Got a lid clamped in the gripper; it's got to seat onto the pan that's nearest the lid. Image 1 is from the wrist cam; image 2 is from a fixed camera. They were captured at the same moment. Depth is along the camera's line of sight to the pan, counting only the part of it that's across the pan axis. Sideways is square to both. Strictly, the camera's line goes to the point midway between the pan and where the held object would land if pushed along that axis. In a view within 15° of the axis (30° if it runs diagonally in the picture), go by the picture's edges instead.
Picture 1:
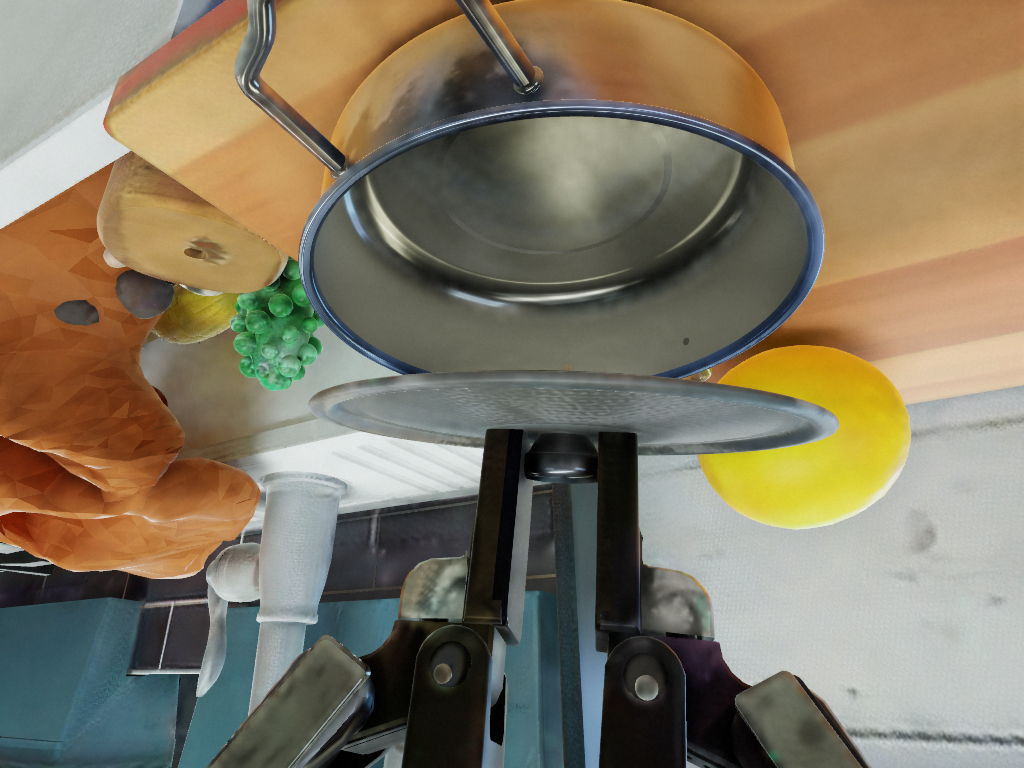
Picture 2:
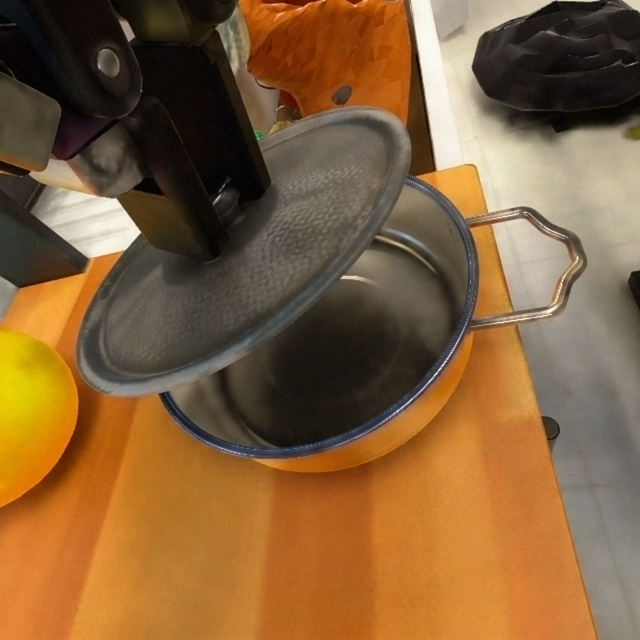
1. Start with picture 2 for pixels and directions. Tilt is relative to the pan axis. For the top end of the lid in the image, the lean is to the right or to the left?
left
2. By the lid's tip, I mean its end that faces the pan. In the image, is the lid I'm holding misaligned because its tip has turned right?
Yes
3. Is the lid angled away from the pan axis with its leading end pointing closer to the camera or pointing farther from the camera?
closer
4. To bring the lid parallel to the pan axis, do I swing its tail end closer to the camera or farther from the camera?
closer
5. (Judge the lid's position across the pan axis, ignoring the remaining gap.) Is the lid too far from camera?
Yes
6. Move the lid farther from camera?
No
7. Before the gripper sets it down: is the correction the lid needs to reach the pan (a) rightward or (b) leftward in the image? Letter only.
a
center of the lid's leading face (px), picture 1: (564, 418)
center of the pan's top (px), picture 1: (555, 304)
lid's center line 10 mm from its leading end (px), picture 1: (563, 467)
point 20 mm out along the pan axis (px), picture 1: (558, 395)
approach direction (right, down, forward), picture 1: [0.00, -0.91, 0.41]
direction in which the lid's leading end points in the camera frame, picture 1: [0.05, -0.98, 0.19]
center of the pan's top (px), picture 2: (295, 283)
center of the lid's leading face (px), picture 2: (231, 233)
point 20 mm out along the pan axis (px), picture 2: (264, 236)
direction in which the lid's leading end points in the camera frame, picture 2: [0.49, 0.61, 0.62]
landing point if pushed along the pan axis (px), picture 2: (266, 279)
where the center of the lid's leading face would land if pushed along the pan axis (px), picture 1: (561, 329)
